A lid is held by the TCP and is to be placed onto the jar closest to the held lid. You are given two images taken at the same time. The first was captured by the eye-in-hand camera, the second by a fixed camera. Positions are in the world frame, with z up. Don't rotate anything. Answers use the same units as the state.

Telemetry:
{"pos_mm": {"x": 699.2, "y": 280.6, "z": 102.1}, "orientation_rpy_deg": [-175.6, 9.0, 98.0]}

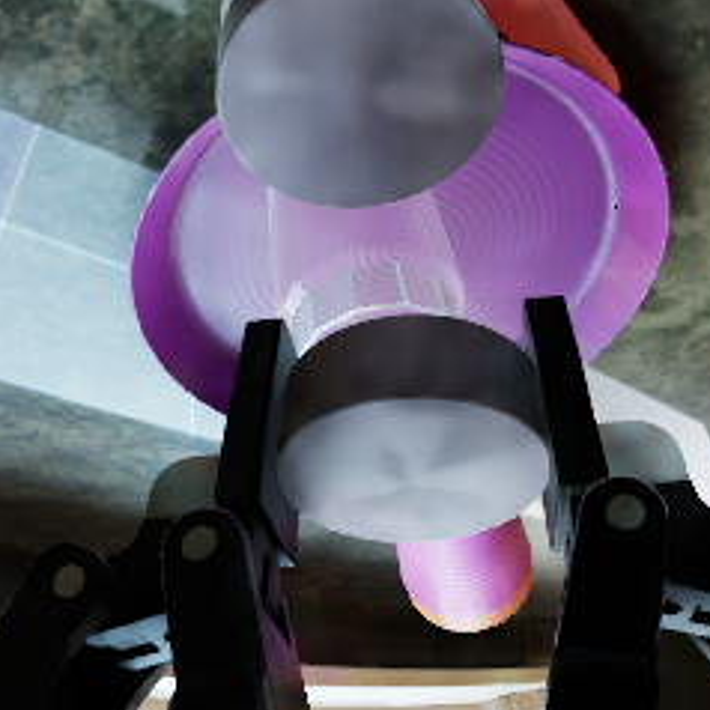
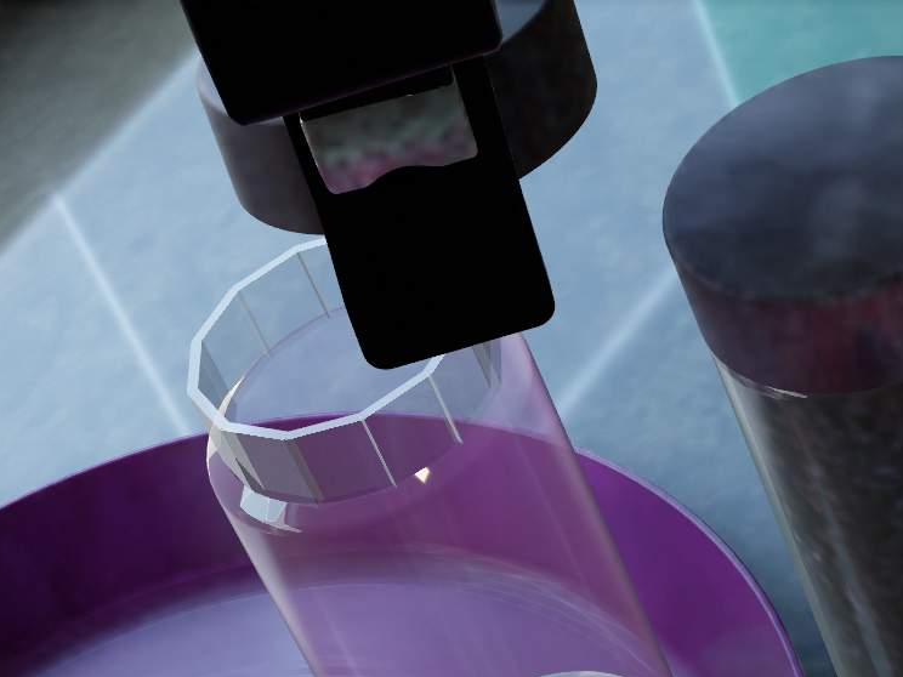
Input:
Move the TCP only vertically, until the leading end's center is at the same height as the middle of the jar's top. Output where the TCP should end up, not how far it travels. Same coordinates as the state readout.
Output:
{"x": 699.2, "y": 280.6, "z": 77.2}
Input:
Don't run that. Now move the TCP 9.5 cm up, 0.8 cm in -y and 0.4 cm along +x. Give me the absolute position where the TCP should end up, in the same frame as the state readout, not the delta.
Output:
{"x": 703.2, "y": 272.6, "z": 197.1}
